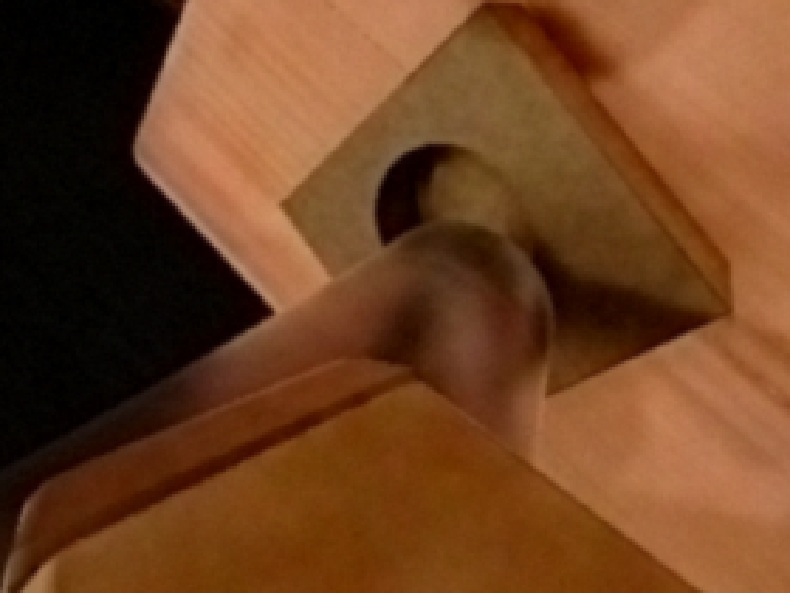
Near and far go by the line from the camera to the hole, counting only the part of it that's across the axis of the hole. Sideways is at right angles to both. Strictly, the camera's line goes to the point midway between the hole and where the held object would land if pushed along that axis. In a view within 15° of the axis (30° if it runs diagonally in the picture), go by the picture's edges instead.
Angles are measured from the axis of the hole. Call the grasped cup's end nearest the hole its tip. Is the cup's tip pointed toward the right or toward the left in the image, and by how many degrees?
Toward the left, 3.7°

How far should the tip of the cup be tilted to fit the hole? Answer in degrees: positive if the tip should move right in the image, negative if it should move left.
+3.7°

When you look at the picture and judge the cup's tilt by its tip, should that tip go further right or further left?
The tip should go further right.

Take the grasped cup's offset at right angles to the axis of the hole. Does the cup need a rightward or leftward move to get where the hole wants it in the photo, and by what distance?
Leftward, 18.0 mm
